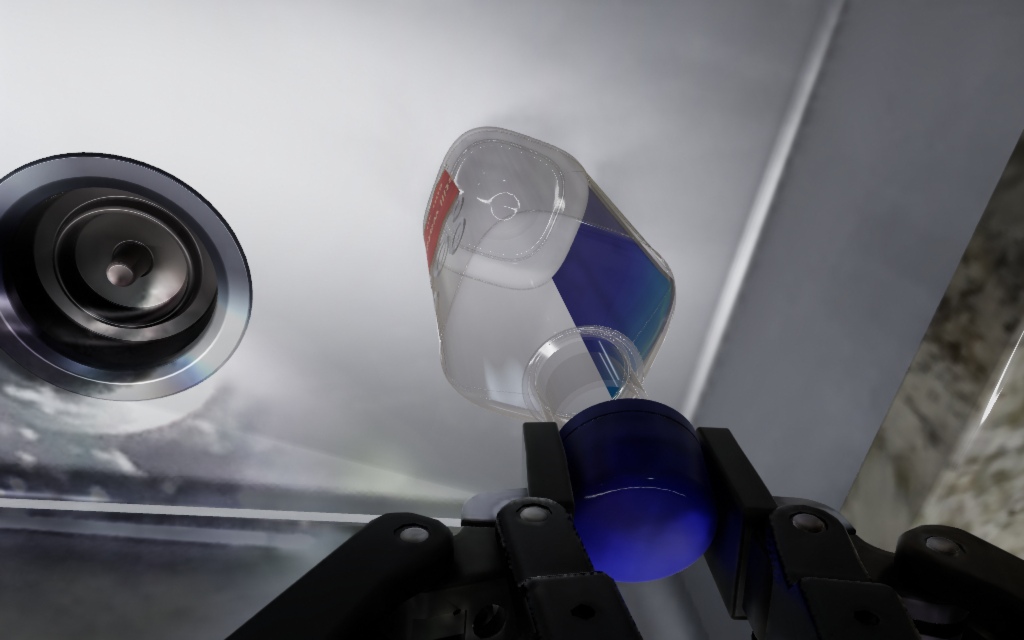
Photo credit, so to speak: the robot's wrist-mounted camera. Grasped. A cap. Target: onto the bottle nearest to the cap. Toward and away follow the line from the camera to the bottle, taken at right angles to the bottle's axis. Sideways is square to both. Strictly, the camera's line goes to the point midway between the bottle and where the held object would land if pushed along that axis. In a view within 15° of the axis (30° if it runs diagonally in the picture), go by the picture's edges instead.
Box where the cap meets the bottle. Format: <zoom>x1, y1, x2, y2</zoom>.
<zoom>490, 270, 800, 580</zoom>
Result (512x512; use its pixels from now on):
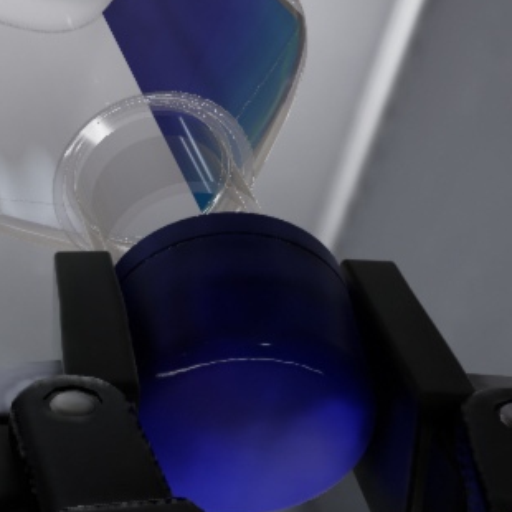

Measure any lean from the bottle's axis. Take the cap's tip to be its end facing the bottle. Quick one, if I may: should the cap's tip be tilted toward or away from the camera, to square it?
Away

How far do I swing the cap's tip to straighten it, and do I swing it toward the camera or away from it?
4°, away from the camera

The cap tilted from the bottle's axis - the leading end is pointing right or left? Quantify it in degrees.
Right, 11 degrees

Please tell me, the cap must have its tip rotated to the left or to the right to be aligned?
To the left.

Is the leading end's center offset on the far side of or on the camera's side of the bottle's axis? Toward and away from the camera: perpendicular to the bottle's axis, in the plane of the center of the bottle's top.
Camera's side
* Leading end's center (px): (222, 305)
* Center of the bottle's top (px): (187, 257)
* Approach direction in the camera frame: [-0.15, -0.43, 0.89]
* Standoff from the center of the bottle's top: 21 mm
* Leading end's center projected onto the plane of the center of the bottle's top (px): (182, 220)
